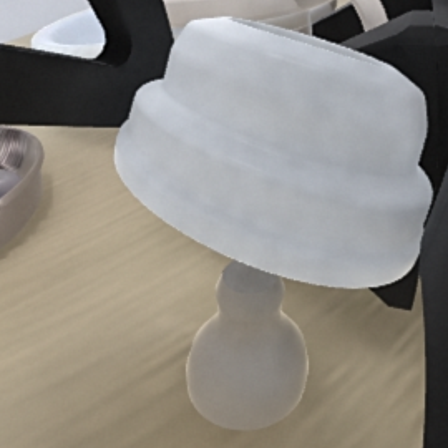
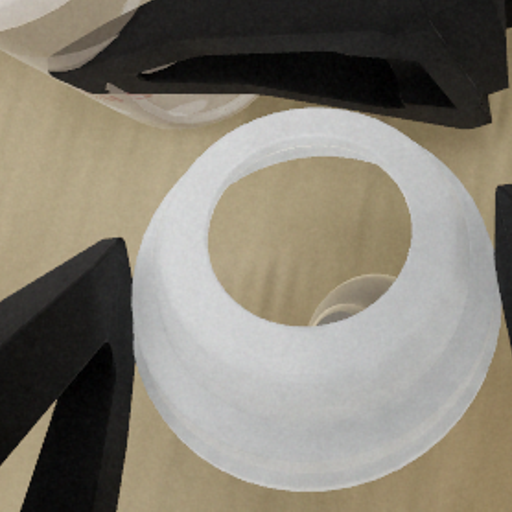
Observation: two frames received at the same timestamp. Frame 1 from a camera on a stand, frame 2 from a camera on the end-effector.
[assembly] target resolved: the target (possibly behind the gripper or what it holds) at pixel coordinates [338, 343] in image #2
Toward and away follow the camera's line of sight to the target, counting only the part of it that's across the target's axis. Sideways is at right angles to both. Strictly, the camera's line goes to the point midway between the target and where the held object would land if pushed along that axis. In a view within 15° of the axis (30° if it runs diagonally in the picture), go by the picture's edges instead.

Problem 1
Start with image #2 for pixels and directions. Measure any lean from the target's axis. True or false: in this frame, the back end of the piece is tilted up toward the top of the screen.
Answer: True

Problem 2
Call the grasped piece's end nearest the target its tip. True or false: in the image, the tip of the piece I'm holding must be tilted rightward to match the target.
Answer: True

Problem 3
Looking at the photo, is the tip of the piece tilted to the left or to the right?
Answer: To the left.

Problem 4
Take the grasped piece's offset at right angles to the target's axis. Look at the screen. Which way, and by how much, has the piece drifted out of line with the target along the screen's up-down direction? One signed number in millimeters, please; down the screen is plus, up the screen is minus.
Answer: -6.1 mm

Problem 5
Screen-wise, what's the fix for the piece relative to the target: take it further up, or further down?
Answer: Take it further down on the screen.

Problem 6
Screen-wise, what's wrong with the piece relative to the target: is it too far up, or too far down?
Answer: It's too far up on the screen.
